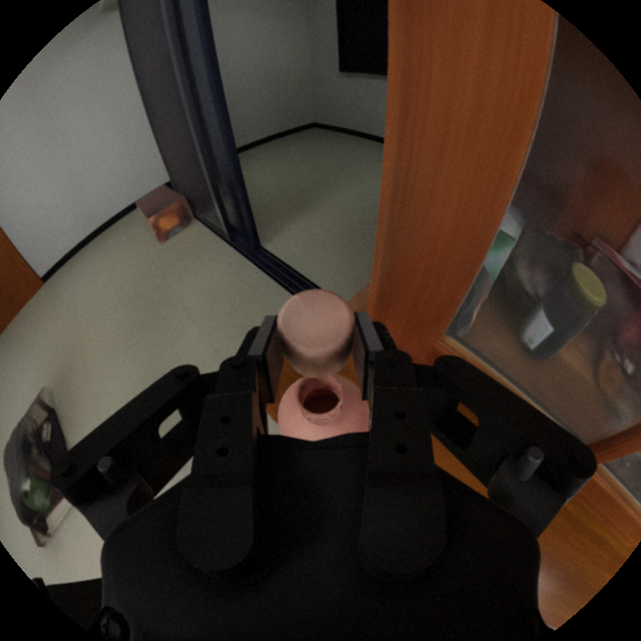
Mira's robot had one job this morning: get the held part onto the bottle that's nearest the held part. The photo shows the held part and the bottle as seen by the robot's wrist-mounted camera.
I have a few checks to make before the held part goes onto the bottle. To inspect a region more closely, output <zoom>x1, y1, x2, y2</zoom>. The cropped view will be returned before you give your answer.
<zoom>210, 280, 410, 480</zoom>
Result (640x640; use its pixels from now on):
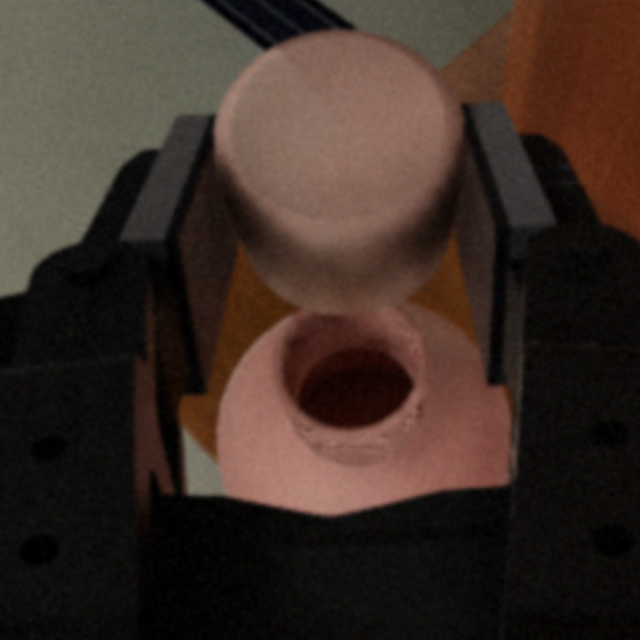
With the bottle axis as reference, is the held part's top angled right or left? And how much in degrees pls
right, 1 degree
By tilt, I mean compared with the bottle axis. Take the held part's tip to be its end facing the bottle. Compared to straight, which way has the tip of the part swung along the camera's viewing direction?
Away from the camera
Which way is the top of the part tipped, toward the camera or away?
toward
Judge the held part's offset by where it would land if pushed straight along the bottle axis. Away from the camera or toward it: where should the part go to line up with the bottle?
Toward it
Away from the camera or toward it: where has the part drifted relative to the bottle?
Away from it
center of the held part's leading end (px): (345, 214)
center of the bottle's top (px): (350, 363)
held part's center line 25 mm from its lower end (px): (338, 133)
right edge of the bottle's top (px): (429, 350)
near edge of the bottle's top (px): (361, 439)
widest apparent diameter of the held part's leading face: 214 px
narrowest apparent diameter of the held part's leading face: 192 px
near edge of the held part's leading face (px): (361, 315)
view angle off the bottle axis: 19 degrees
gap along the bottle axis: 36.3 mm
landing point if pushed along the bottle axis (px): (357, 303)
